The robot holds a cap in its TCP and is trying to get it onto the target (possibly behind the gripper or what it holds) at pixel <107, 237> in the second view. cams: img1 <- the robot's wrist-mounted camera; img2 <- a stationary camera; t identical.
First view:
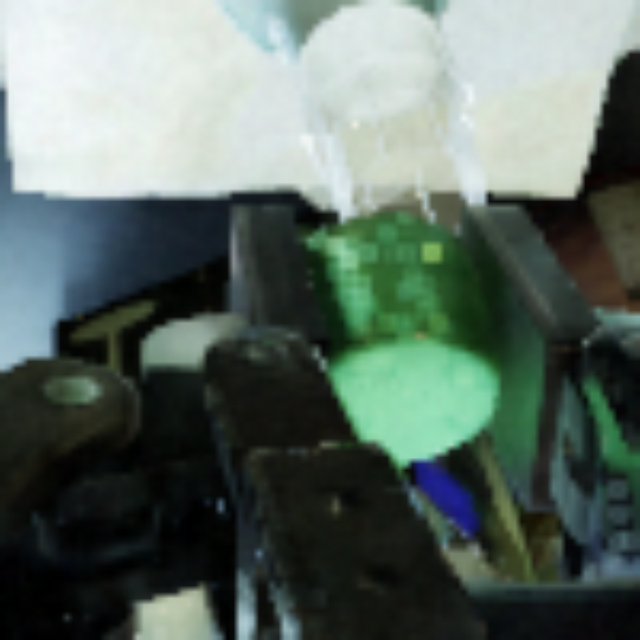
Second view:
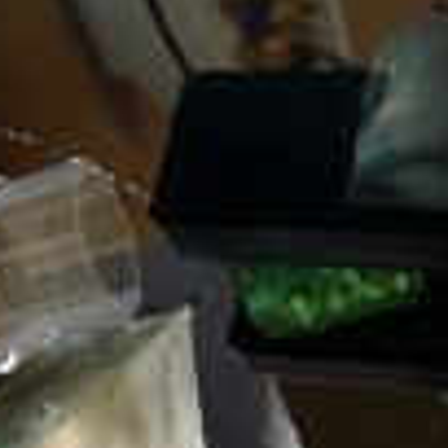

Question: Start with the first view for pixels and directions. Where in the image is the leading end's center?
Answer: [373, 283]

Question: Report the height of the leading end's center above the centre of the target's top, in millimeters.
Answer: 15 mm

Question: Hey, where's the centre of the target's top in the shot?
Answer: [414, 202]

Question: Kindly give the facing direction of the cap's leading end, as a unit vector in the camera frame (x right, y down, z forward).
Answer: [-0.06, -0.66, 0.75]

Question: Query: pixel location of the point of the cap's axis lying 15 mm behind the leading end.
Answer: [394, 373]

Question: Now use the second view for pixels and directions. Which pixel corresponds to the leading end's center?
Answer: [246, 240]

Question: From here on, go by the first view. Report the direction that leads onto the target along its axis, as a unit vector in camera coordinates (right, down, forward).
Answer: [-0.08, -0.67, 0.74]

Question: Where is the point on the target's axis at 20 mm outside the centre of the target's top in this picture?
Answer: [446, 310]

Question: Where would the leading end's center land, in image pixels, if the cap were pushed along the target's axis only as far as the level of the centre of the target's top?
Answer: [353, 203]

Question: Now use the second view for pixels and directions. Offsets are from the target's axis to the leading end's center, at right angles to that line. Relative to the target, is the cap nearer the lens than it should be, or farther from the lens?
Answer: Farther

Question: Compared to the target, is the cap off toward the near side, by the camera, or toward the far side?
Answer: Toward the far side, 7 mm.

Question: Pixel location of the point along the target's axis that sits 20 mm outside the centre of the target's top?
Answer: [260, 190]

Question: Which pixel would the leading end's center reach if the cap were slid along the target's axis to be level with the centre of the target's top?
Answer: [135, 272]

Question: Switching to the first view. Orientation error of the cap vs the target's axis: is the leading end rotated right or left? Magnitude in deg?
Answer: right, 1°

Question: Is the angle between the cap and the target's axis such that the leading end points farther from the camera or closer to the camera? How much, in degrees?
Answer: farther, 1°

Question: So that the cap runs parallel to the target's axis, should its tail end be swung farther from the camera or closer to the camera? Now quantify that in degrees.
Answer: farther, 1°
